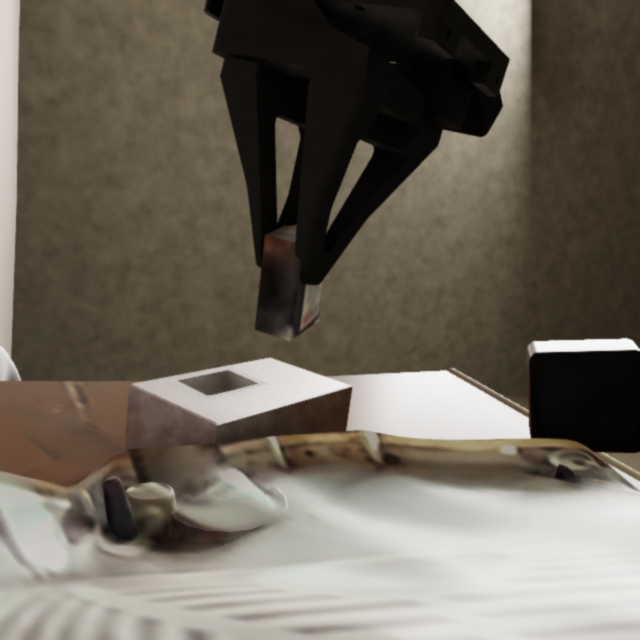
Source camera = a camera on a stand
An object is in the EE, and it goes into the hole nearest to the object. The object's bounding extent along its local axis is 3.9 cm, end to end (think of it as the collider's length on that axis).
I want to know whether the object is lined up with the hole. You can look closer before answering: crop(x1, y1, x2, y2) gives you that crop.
crop(110, 190, 420, 500)
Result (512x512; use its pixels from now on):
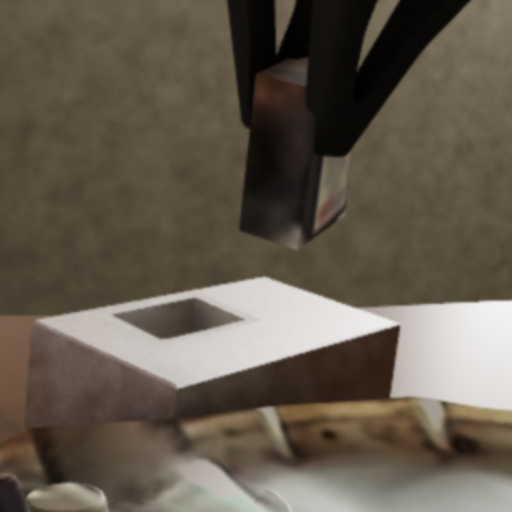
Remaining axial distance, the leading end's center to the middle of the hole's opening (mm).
29 mm
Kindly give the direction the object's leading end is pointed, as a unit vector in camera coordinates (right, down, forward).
[-0.07, 0.92, 0.39]
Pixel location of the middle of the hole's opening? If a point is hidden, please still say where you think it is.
(180, 317)
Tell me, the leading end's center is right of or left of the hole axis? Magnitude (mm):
26 mm right
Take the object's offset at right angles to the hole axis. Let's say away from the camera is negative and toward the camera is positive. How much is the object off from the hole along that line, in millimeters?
+2 mm
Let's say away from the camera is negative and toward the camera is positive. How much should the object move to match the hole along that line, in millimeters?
-2 mm
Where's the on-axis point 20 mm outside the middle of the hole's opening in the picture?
(187, 242)
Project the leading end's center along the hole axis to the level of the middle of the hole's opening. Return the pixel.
(280, 330)
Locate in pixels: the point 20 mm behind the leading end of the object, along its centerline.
(298, 148)
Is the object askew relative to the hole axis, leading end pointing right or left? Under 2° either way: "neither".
right
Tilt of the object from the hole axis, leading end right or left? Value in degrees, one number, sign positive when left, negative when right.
-4
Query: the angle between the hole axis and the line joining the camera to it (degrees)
72
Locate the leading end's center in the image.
(293, 222)
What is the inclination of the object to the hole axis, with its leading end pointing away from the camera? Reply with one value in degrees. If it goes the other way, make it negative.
+11
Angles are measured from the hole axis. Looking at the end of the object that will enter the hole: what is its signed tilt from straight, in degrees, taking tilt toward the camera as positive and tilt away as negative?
-11°
